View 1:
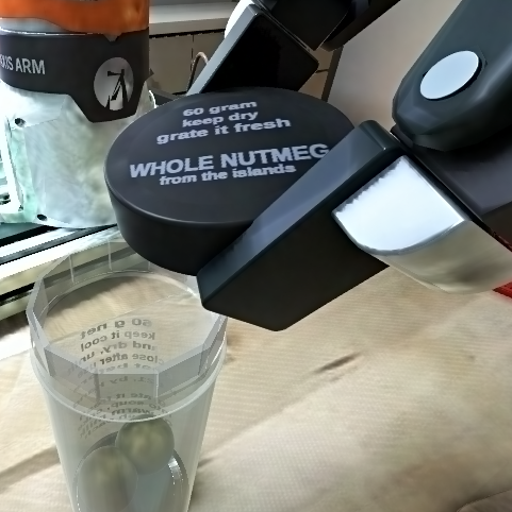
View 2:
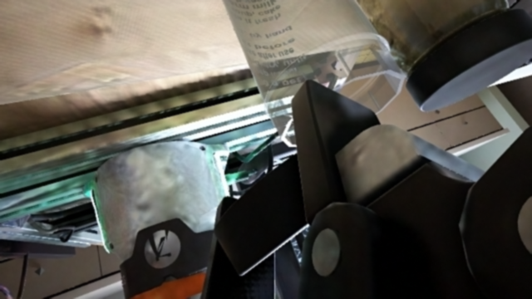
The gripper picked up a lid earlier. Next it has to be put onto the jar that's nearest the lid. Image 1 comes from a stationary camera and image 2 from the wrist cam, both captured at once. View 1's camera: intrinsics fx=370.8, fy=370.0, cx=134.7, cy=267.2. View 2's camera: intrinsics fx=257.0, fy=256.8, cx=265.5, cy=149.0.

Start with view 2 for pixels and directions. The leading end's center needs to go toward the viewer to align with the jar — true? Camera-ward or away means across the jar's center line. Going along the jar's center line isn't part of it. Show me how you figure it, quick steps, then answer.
View 2: leading end at (286, 184), jar at (341, 115)
View 1: leading end at (222, 194), jar at (128, 293)
Let g be the gap along the axis, d the offset away from view 2's camera, and s the offset to the right in view 2
s ≈ -25.3 mm
In view 2 it looks 10.7 mm out along the axis: 0.94 g + 0.33 d + 0.05 s = 10.7
In view 1 it looks 22.4 mm across the axis (right is positive): -0.82 d - 0.57 s = 22.4
Solving: g = 16.1 mm, d = -9.7 mm
Answer: No
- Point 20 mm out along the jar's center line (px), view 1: (126, 214)
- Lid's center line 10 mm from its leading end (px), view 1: (222, 156)
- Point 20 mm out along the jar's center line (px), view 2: (369, 167)
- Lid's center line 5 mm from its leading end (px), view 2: (296, 197)
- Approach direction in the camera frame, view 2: [-0.35, -0.87, 0.34]
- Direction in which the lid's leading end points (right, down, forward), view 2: [-0.57, -0.75, 0.32]
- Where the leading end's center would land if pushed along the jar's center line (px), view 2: (267, 138)
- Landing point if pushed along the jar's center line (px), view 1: (214, 251)
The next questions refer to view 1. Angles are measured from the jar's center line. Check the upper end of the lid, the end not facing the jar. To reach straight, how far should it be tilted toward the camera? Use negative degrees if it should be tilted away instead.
-12°
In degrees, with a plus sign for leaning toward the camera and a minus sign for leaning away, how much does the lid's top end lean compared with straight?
+12°
